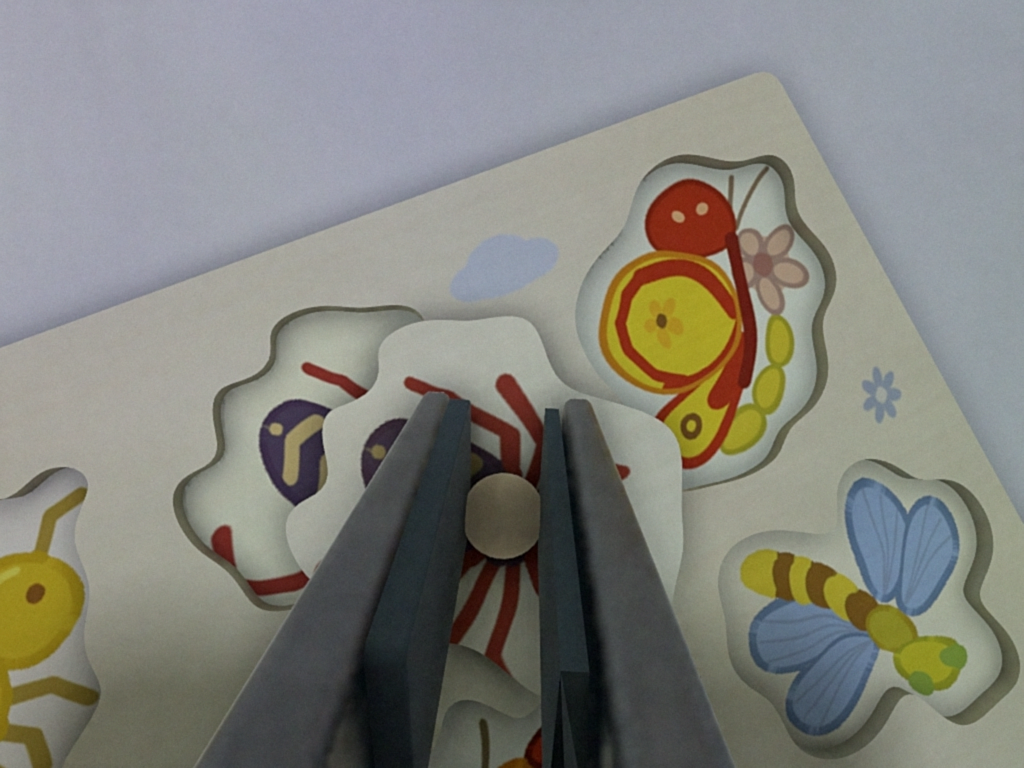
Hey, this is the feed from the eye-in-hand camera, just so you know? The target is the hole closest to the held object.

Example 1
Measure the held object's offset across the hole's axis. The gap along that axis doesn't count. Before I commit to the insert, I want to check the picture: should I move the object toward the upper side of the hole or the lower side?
Move it toward the upper side in the picture.
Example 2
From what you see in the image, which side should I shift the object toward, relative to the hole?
The left
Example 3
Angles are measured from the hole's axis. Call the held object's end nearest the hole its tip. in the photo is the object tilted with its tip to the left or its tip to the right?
right
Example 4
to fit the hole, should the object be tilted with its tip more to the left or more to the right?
left
